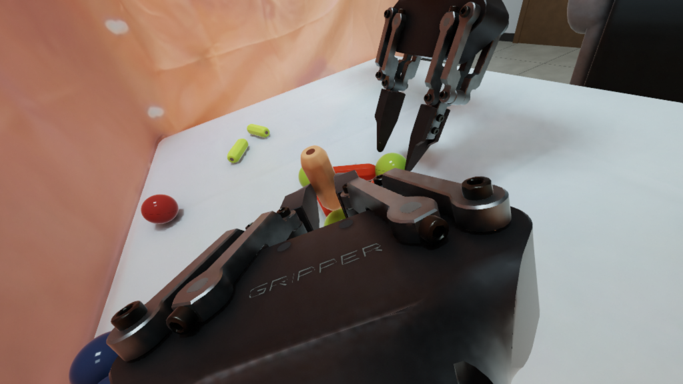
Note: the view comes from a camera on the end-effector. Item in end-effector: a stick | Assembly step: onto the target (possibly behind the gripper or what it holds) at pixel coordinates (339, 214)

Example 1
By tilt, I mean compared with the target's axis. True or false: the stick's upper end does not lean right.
true

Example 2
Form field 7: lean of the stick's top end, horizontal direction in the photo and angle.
Left, 5°

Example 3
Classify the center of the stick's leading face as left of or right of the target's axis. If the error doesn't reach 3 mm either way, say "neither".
neither

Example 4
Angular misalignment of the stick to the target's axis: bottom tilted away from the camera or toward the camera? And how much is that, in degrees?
1° away
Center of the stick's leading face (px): [335, 204]
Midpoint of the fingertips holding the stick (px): [325, 181]
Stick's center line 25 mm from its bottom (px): [324, 181]
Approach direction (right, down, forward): [0.20, 0.72, 0.66]
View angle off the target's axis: 43°
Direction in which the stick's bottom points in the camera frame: [0.29, 0.67, 0.68]
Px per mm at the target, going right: 1.3
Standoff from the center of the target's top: 10 mm
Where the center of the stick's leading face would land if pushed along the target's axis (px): [338, 212]
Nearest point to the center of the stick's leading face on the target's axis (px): [337, 206]
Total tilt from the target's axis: 6°
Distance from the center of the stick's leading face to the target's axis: 3 mm
